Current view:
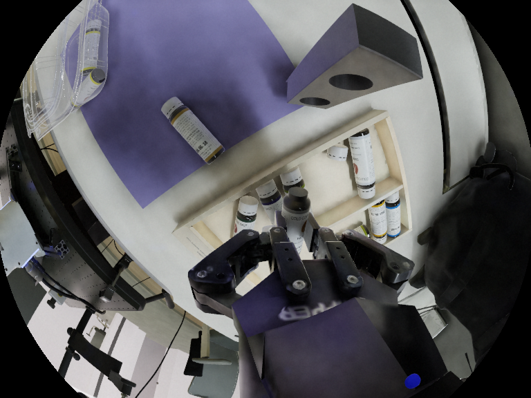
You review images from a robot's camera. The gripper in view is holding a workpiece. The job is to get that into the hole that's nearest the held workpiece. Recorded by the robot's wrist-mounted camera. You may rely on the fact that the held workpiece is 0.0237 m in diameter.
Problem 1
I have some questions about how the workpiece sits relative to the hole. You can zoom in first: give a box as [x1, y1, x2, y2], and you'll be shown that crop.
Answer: [190, 70, 420, 300]
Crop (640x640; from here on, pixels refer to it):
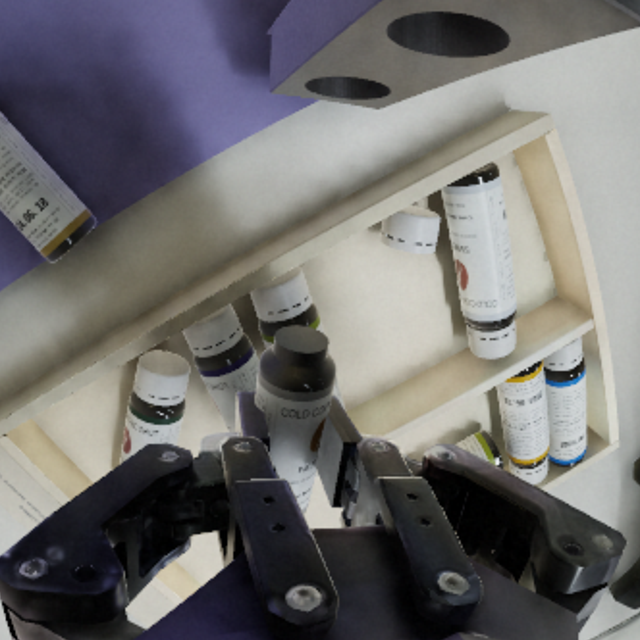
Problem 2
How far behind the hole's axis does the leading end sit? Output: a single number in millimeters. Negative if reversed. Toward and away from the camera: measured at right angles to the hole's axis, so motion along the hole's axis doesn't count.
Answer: -2.0
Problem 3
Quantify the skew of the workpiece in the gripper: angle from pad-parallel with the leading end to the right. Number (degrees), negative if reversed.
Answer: 0
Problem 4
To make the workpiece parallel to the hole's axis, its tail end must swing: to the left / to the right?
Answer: right
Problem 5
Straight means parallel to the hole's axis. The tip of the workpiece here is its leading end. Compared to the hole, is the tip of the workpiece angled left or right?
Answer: Right.
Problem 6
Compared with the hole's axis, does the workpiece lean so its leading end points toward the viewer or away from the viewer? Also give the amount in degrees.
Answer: 16° toward
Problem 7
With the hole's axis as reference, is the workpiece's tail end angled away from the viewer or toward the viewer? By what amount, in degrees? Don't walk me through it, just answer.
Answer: 16° away
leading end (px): [301, 338]
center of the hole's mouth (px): [347, 88]
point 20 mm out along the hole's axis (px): [345, 155]
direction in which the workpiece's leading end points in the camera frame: [0.03, -0.85, -0.53]
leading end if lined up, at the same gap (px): [330, 340]
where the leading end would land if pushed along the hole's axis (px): [318, 84]
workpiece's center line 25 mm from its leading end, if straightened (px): [293, 418]
